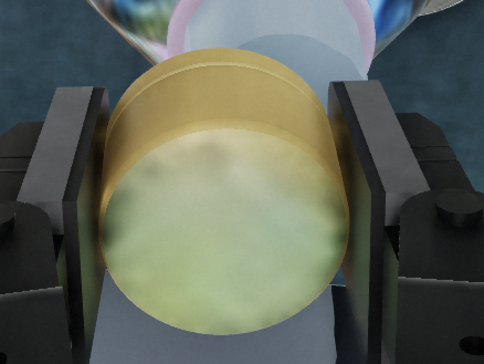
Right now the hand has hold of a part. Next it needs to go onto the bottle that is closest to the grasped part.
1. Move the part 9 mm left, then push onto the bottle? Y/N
No. That move goes the wrong way. Tilt the part's back end 5° farther from the camera, pivoting on its leading end. Move the part 9 mm right. Then slide it straight on.

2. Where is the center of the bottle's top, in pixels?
(280, 113)

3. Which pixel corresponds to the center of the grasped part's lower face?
(218, 149)

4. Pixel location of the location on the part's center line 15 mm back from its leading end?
(222, 209)

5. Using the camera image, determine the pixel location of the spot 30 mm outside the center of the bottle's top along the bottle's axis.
(296, 250)

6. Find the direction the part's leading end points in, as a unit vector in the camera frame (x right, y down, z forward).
[-0.05, -0.38, 0.93]

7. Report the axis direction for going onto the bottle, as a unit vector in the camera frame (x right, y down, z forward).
[-0.04, -0.46, 0.89]

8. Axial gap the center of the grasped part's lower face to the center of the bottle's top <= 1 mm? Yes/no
No

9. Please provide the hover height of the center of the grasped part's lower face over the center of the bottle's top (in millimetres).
8

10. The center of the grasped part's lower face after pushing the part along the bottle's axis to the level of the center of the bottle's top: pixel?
(218, 118)

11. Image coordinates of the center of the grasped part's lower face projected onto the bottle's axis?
(284, 144)

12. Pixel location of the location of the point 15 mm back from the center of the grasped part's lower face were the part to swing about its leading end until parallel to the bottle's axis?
(220, 217)

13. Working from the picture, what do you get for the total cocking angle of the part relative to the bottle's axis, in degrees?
5
